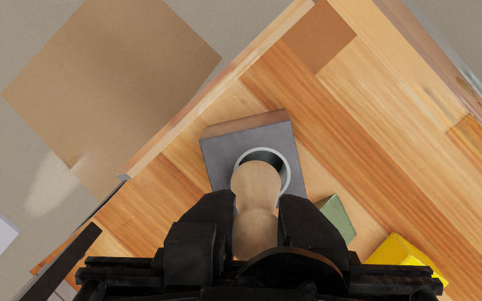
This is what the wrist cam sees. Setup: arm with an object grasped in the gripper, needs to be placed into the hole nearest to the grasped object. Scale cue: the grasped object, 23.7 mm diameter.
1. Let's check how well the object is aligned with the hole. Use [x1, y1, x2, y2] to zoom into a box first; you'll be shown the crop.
[200, 90, 380, 270]
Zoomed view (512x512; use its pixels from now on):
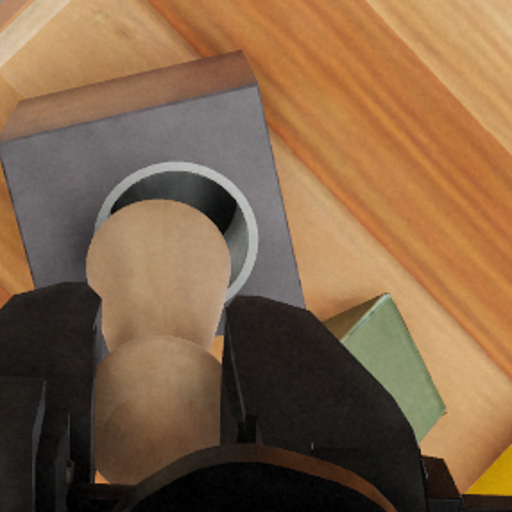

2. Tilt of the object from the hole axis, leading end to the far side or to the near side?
Near side

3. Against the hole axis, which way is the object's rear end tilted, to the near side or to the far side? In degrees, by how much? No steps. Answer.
Far side, 3 deg

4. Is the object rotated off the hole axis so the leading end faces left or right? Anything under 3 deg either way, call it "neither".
neither

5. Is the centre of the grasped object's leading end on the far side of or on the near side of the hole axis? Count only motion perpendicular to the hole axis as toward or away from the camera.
Far side

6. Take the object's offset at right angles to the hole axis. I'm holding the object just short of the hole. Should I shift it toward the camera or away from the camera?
I should shift it toward the camera.

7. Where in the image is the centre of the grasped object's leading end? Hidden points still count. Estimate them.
(158, 267)

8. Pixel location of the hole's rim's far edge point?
(178, 309)

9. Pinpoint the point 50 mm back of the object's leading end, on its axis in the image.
(160, 413)

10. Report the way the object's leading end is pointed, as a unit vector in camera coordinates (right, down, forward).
[0.03, -0.29, 0.96]

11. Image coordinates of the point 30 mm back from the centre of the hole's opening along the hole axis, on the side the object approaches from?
(179, 302)

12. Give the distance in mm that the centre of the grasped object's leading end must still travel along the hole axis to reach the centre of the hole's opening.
7 mm

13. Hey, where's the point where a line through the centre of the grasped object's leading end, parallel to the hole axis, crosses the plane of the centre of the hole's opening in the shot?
(158, 254)
